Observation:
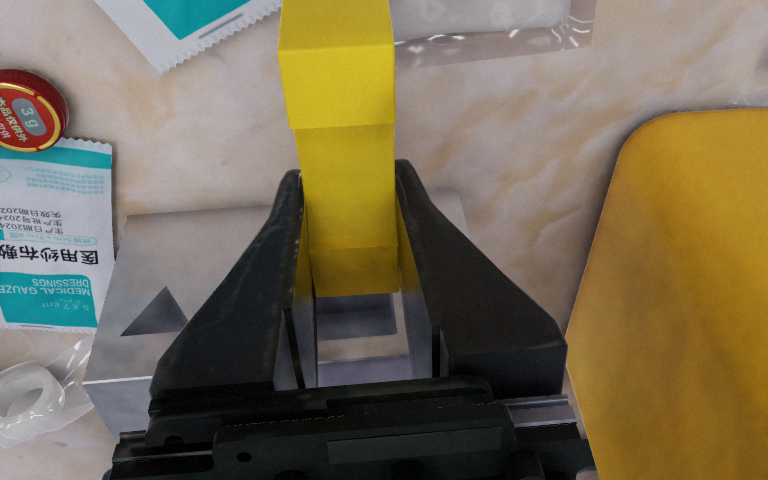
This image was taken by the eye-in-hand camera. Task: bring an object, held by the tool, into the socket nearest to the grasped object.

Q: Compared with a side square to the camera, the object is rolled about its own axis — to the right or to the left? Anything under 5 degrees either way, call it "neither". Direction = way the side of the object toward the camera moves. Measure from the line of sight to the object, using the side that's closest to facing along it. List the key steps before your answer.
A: Across its leading end, its midline runs from (316, 263) to (396, 258)
Square to the camera, that would run from (316, 264) to (396, 257)
So it's rolled about 2° to the left
Final answer: neither
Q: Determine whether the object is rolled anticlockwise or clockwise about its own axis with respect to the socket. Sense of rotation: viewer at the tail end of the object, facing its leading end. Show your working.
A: Across its leading end, its midline runs from (316, 263) to (396, 258)
Matched to the socket, that would run from (316, 264) to (396, 257)
So it's rolled about 2° clockwise
Final answer: Clockwise
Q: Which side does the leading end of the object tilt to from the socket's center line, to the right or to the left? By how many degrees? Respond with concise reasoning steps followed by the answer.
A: Leading end at (356, 261)
50 mm back along its center line: (344, 118)
If it were straight, that would be at (344, 115)
The difference has a component of 0.8 px to the left
At about 4.23 px/mm, that's 0.8 / 4.23 = 0.2 mm
Its tail end leans asin(0.2 / 50) = 0° that way
Final answer: 0 degrees
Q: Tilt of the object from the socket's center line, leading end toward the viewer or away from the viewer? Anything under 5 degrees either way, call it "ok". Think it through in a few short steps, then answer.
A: If it were straight, the object would be seen about 44° from end-on
It's seen about 42° from end-on
Its tail end leans 44 - 42 = 2° toward the viewer, so its leading end points away from the viewer
Final answer: ok
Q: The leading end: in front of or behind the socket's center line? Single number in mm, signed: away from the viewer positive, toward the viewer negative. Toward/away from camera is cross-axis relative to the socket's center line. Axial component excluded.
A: -5.8
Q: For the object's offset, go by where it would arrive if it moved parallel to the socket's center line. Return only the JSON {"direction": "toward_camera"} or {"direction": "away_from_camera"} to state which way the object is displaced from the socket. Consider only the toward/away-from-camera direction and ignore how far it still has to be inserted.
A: {"direction": "toward_camera"}
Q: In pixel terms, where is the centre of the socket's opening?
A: (351, 300)
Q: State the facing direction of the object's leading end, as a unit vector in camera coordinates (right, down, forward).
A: [0.03, 0.69, 0.72]
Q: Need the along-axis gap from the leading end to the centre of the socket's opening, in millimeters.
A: 24.0
